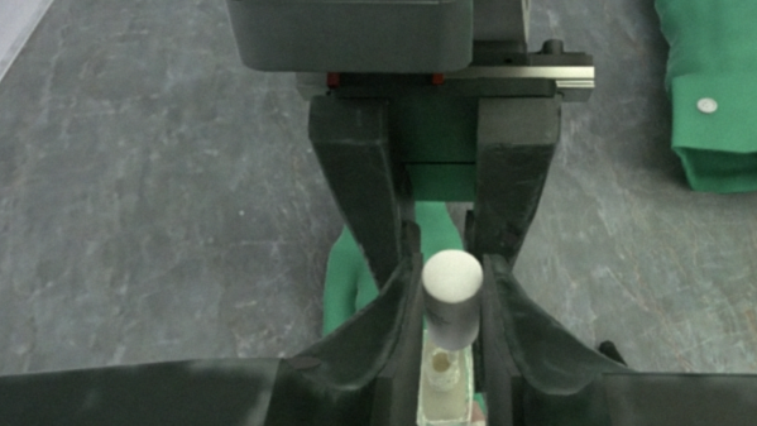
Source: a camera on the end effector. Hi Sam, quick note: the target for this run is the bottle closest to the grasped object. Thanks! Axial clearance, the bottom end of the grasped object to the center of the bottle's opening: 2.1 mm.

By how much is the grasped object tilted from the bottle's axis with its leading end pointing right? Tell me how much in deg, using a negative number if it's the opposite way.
-1
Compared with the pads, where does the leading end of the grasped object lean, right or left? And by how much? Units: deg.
Left, 1 degree
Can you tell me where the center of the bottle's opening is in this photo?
(441, 361)
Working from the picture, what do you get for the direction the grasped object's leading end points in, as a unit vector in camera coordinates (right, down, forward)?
[0.00, 0.53, 0.85]
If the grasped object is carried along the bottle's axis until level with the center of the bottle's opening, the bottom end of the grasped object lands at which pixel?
(453, 362)
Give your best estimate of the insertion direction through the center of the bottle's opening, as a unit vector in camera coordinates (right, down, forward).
[0.01, 0.49, 0.87]
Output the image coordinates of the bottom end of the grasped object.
(453, 360)
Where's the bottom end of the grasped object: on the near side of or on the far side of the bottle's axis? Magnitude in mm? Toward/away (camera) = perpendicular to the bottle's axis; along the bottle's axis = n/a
0 mm
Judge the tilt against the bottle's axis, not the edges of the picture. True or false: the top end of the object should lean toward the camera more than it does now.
True
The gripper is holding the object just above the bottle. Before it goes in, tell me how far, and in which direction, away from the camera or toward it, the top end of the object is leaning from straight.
3 degrees, away from the camera
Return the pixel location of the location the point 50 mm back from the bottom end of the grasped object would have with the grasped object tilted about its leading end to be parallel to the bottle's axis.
(449, 298)
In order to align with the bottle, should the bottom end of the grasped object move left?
Yes
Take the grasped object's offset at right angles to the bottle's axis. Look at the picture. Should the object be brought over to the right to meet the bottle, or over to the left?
left
